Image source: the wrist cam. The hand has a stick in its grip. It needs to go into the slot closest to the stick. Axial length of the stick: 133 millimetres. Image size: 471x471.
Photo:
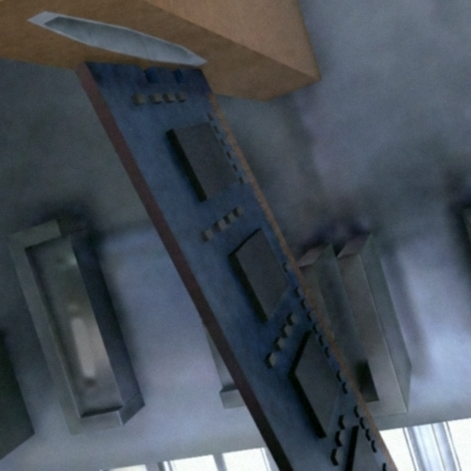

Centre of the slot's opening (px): [141, 46]
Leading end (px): [151, 68]
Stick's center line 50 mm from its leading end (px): [334, 436]
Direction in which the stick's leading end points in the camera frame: [-0.44, -0.89, -0.08]
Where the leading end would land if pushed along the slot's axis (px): [146, 55]
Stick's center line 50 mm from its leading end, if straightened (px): [279, 466]

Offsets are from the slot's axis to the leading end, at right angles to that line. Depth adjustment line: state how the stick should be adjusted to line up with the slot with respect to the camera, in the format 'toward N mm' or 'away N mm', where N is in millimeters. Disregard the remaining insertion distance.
toward 4 mm

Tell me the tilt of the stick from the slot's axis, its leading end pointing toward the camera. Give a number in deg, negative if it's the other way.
1

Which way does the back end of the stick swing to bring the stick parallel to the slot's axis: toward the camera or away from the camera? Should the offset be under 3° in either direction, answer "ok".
ok
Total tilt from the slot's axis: 9°
